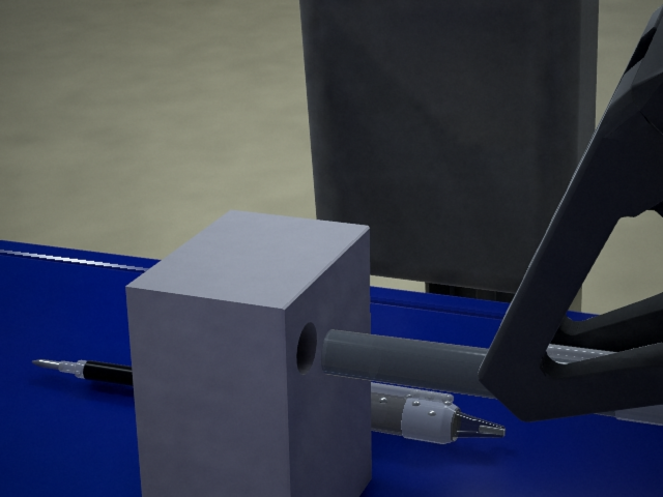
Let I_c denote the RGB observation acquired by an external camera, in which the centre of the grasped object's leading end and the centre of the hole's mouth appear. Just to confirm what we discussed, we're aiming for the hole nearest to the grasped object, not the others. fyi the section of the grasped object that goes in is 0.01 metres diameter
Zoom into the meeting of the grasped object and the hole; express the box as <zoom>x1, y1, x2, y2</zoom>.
<zoom>290, 260, 500, 470</zoom>
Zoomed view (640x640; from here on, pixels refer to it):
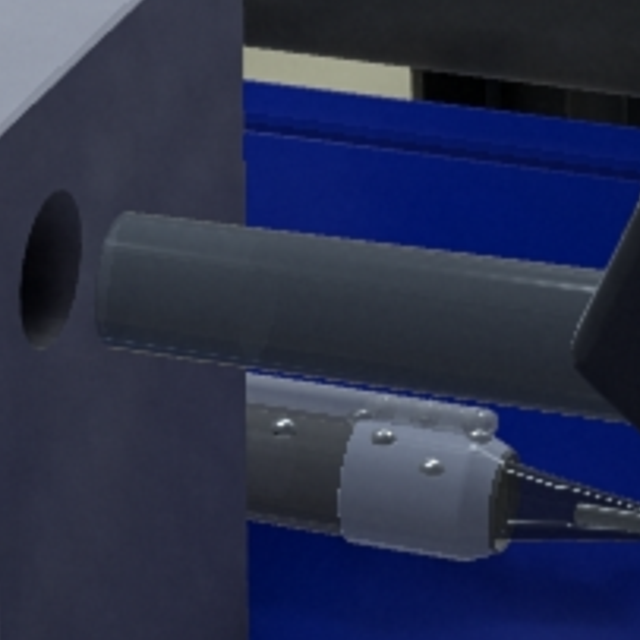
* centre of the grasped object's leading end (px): (118, 279)
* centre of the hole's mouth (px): (51, 269)
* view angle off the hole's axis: 69°
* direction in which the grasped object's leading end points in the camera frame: [-0.94, -0.10, 0.34]
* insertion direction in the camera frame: [-0.93, -0.11, 0.35]
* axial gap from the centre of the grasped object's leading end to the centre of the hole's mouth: 4.6 mm
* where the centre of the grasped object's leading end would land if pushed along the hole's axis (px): (59, 270)
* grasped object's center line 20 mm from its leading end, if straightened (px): (381, 319)

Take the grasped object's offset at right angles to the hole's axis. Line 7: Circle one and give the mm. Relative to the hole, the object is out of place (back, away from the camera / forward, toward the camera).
Back, away from the camera, 1.6 mm

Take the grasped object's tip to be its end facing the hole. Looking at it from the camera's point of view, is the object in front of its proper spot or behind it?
behind
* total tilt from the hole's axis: 1°
